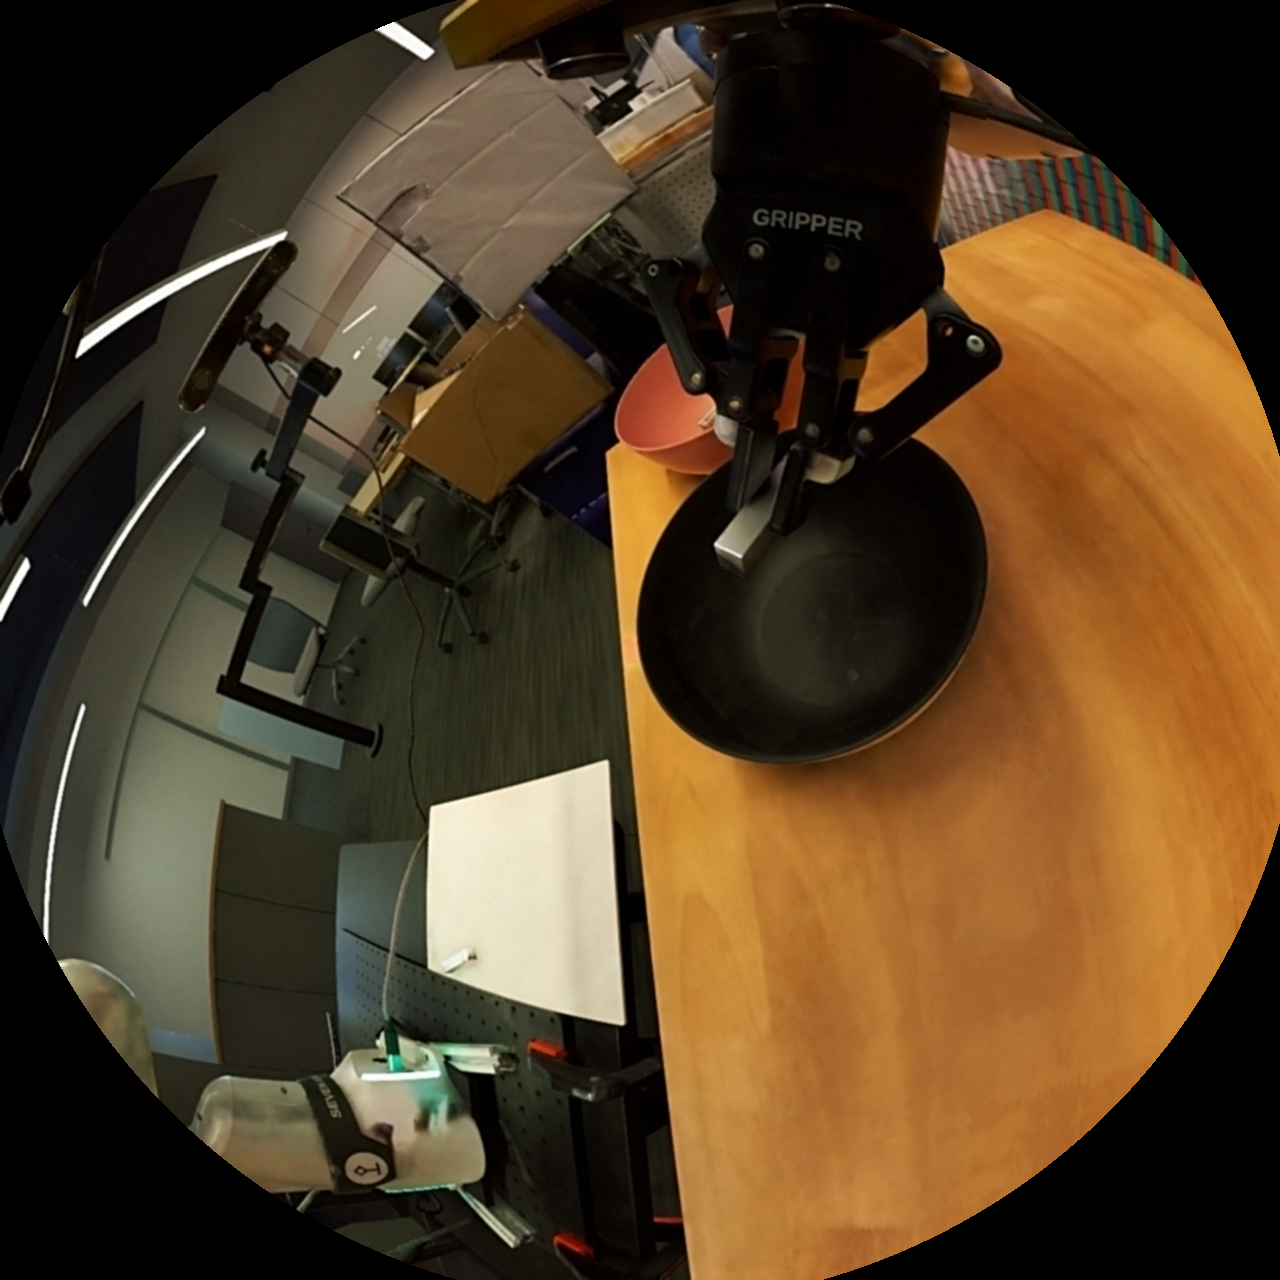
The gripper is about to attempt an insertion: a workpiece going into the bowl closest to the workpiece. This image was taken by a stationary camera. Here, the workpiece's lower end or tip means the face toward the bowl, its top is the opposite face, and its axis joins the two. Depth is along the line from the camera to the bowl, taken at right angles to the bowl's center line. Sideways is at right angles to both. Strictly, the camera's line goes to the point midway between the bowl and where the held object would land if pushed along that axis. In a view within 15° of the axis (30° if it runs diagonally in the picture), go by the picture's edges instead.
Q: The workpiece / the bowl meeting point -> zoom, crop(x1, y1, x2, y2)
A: crop(540, 160, 1150, 770)
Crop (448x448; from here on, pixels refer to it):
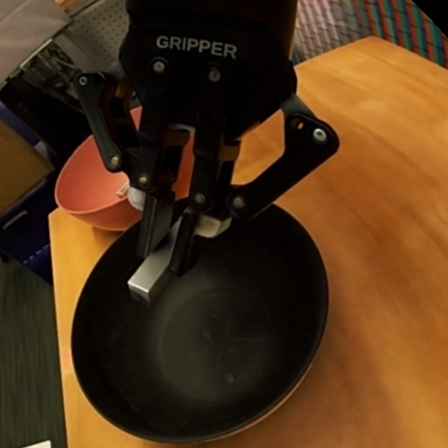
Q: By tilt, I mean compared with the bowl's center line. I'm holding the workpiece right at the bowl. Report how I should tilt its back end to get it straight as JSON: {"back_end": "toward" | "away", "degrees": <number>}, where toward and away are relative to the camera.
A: {"back_end": "away", "degrees": 11}
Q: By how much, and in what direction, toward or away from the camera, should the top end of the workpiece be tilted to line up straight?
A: 11° away from the camera
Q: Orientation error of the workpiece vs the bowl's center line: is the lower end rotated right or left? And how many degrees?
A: 19° left
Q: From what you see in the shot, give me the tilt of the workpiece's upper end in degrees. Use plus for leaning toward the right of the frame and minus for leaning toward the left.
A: 19°
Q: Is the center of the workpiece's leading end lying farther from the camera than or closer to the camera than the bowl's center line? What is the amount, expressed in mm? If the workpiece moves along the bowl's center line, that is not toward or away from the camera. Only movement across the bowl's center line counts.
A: 11 mm farther
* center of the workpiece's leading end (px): [169, 267]
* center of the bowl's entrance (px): [181, 295]
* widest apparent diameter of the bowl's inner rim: 271 px
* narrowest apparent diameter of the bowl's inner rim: 225 px
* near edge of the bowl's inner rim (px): [261, 411]
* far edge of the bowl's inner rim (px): [127, 229]
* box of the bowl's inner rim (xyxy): [72, 193, 324, 439]
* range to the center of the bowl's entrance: 20.3 cm
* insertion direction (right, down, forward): [0.63, 0.36, 0.68]
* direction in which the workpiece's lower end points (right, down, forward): [0.31, 0.40, 0.87]
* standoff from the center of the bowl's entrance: 14 mm
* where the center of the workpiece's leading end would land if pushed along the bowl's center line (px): [179, 279]
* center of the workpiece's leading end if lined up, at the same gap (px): [172, 283]
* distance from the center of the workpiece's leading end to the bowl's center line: 12 mm
